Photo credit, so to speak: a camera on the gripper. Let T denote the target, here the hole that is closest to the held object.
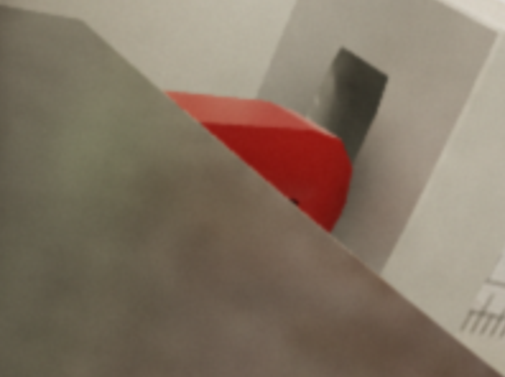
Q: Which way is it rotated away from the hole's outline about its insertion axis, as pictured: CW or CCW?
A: CCW
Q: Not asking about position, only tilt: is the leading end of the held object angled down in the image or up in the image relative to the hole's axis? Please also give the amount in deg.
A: 1° up
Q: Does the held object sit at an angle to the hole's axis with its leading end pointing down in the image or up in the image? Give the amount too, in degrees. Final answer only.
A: 1° up
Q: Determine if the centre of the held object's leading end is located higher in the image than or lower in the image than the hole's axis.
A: lower
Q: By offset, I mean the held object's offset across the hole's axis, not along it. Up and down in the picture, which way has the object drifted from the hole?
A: Down
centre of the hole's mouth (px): (331, 135)
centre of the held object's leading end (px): (321, 192)
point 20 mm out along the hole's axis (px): (199, 124)
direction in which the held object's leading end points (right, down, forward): [0.67, 0.11, 0.73]
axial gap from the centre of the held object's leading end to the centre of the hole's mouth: 1.3 mm
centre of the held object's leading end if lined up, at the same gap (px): (323, 134)
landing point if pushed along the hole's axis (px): (328, 192)
